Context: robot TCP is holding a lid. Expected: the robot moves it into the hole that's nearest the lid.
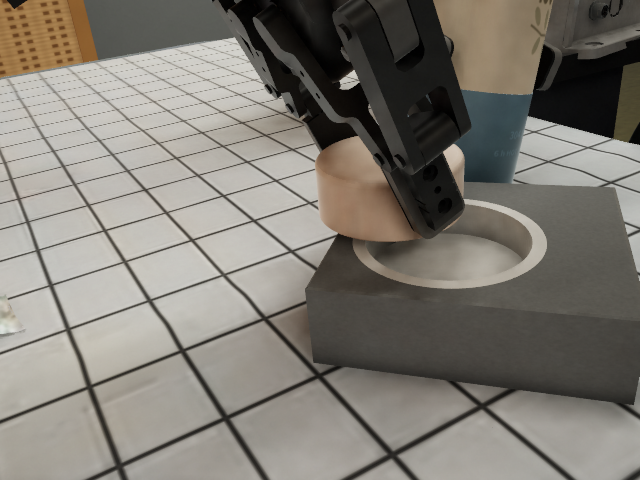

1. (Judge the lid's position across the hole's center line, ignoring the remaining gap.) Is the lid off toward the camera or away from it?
away

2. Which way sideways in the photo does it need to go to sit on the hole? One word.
right

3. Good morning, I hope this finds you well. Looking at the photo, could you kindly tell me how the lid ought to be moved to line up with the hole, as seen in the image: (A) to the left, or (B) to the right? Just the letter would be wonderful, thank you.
B

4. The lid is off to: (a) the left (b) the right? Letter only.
a
